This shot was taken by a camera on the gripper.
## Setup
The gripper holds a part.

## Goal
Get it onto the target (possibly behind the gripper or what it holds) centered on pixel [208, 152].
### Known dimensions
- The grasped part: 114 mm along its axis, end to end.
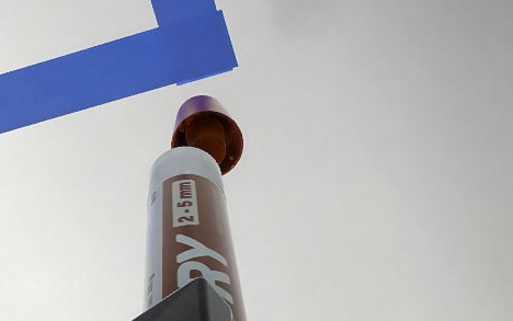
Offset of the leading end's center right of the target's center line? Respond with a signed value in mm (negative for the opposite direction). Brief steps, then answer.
Leading end at (185, 180), target at (208, 152)
Gap along the axis ≈ 13.2 mm
Pushed straight on, it lands at (182, 161)
Its miss has a component of 27.2 px left
Scale that way ≈ 3.89 px/mm
Offset = 27.2 / 3.89 = 7.0 mm
=> -7.0

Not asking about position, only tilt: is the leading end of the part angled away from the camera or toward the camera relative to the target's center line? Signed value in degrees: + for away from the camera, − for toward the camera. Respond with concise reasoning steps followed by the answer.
If it were straight, the part would be seen about 22° from end-on
It's seen about 23° from end-on
Its back end leans 23 - 22 = 1° away from the camera, so its leading end points toward the camera
=> -1

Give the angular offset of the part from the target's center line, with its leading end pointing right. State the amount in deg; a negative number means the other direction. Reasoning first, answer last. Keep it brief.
Leading end at (185, 180)
30 mm back along its center line: (188, 236)
If it were straight, that would be at (192, 235)
The difference has a component of 3.6 px left
At about 4.87 px/mm, that's 3.6 / 4.87 = 0.7 mm
Its back end leans asin(0.7 / 30) = 1° that way, so its leading end points right
=> 1

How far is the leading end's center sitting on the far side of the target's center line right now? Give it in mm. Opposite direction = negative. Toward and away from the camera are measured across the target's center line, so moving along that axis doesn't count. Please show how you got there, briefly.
Leading end at (185, 180), target at (208, 152)
Gap along the axis ≈ 13.2 mm
Pushed straight on, it lands at (182, 161)
Its miss has a component of 3.4 px away from the camera
Scale that way ≈ 3.64 px/mm
Offset = 3.4 / 3.64 = 0.9 mm
=> 0.9
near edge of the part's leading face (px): (178, 146)
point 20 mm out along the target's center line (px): (215, 182)
